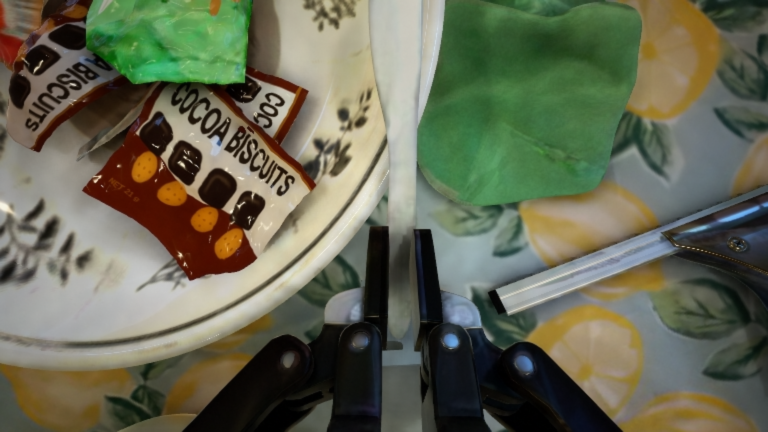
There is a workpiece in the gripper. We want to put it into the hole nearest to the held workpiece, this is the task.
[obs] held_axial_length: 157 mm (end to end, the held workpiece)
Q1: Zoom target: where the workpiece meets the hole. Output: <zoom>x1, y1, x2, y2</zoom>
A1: <zoom>330, 260, 460, 390</zoom>
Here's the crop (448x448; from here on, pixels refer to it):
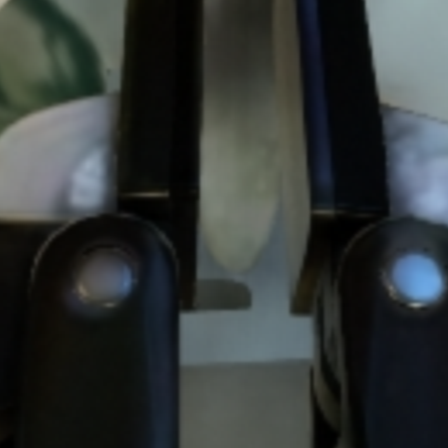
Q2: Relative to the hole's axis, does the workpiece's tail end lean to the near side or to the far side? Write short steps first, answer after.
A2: If it were straight, the workpiece would be seen about 39° from end-on
It's seen about 48° from end-on
Its tail end leans 48 - 39 = 9° to the far side, so its leading end points to the near side
So: Far side
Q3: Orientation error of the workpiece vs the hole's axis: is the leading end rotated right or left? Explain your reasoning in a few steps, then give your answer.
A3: Leading end at [238, 271]
30 mm back along its center line: [239, 70]
If it were straight, that would be at [222, 98]
The difference has a component of 20.8 px right
At about 8.62 px/mm, that's 20.8 / 8.62 = 2.4 mm
Its tail end leans asin(2.4 / 30) = 5° that way, so its leading end points left
So: Left
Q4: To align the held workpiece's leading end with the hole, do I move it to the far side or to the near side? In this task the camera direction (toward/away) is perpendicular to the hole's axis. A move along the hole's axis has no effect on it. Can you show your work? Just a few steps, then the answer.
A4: Leading end at [238, 271], hole at [191, 295]
Gap along the axis ≈ 0.3 mm
Pushed straight in, it lands at [239, 273]
Its miss has a component of 16.5 px to the far side
Scale that way ≈ 6.58 px/mm
Offset = 16.5 / 6.58 = 2.5 mm
So: Near side
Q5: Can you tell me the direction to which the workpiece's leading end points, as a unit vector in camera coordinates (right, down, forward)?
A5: [0.02, 0.92, 0.38]
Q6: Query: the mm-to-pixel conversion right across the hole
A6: 8.0
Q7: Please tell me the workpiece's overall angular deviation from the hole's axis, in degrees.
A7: 10 degrees
